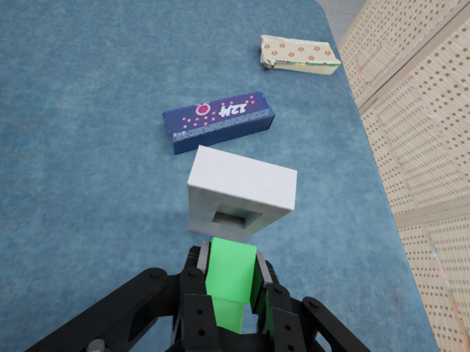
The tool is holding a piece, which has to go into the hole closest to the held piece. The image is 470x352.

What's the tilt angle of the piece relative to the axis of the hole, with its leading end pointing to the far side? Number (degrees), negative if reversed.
0
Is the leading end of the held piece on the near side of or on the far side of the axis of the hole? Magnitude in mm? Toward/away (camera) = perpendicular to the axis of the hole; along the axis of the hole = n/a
Unclear from this view: somewhere between 4 mm to the near side and 11 mm to the far side. I'd look again from closer, or from another side.
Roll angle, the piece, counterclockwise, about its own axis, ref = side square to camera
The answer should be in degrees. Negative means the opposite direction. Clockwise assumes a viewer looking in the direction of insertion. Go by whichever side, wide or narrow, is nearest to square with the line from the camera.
-8
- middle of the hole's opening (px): (233, 218)
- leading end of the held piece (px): (228, 246)
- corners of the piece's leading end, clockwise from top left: (213, 236), (257, 246), (239, 253), (206, 246)
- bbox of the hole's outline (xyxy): [211, 203, 263, 229]
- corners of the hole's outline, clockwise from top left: (219, 203), (263, 213), (243, 229), (211, 221)
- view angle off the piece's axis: 82°
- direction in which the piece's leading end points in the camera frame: [0.18, -0.88, 0.43]
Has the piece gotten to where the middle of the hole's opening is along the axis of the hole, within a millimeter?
no
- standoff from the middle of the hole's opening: 22 mm
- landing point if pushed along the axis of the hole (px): (233, 219)
